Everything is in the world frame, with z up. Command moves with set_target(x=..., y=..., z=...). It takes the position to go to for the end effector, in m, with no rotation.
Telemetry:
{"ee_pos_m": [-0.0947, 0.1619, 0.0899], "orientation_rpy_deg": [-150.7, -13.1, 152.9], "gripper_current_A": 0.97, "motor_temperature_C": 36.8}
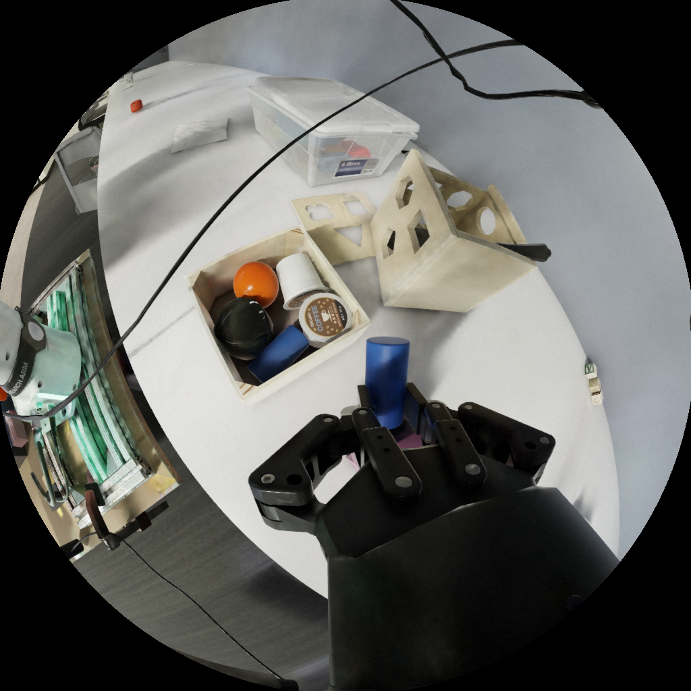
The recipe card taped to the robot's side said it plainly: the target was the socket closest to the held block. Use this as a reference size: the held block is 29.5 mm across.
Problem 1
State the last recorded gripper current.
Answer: 0.97 A
